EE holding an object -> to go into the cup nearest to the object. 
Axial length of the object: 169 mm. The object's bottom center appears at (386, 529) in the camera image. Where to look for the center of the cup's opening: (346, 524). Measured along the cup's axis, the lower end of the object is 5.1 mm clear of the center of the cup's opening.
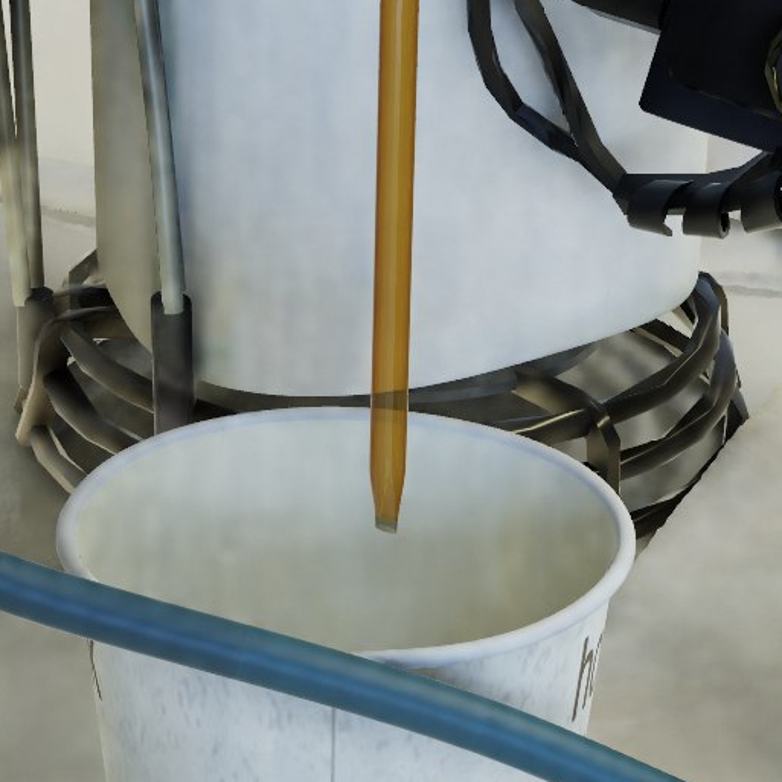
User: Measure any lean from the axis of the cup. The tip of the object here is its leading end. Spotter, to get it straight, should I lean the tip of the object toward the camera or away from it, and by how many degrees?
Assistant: Toward the camera, 2°

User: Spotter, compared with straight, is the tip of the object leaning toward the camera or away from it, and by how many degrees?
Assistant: Away from the camera, 2°

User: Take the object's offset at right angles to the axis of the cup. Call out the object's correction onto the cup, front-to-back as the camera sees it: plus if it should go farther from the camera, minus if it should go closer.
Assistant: +11.6 mm
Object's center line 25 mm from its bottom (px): (389, 380)
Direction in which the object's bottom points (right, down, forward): [-0.02, 0.90, 0.43]
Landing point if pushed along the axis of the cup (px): (385, 559)
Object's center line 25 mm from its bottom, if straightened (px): (389, 378)
